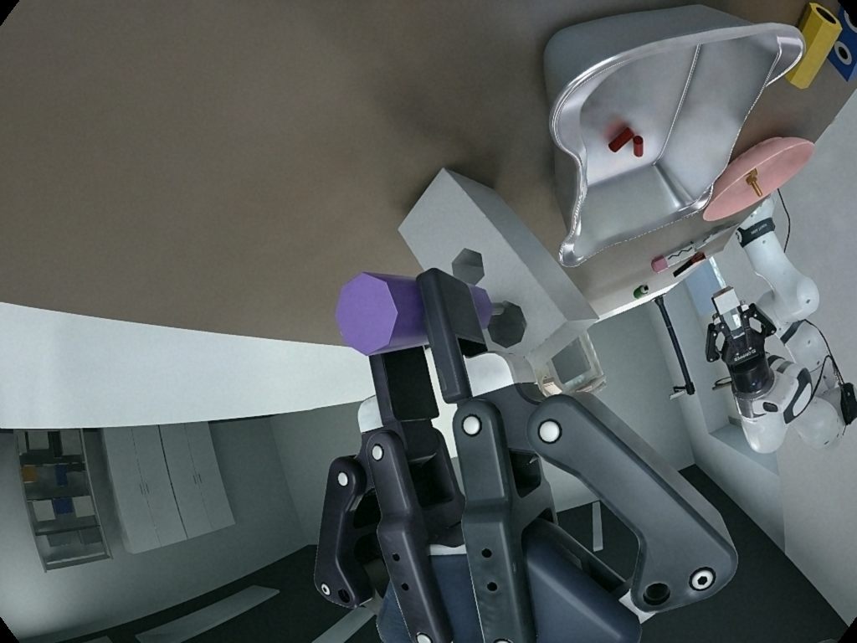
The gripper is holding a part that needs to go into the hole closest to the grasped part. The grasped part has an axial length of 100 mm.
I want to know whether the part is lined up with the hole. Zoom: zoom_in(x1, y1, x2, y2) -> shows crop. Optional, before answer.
zoom_in(390, 190, 540, 340)
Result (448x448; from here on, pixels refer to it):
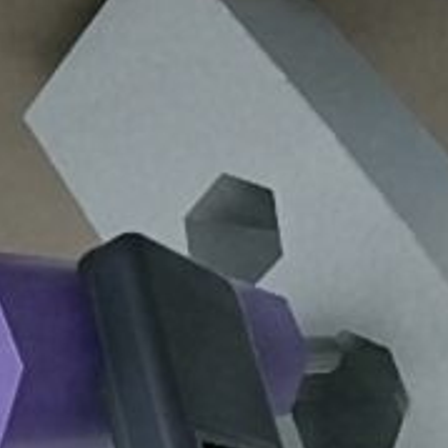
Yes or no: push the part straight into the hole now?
No. Swing the part's rear end 12 degrees away from the camera, pivoting on its leading end. Shift the part 8 mm down in the image and 1 mm towards the camera. Then push it straight in.
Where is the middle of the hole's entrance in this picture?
(346, 401)
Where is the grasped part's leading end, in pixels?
(326, 354)
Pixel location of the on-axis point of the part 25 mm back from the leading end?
(268, 356)
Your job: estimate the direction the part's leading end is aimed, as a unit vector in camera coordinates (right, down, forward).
[0.52, -0.05, 0.85]
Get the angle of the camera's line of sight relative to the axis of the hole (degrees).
31
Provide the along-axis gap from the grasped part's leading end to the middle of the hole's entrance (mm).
3
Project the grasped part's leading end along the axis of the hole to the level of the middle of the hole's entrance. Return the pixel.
(337, 353)
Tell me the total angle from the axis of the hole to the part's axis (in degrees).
12
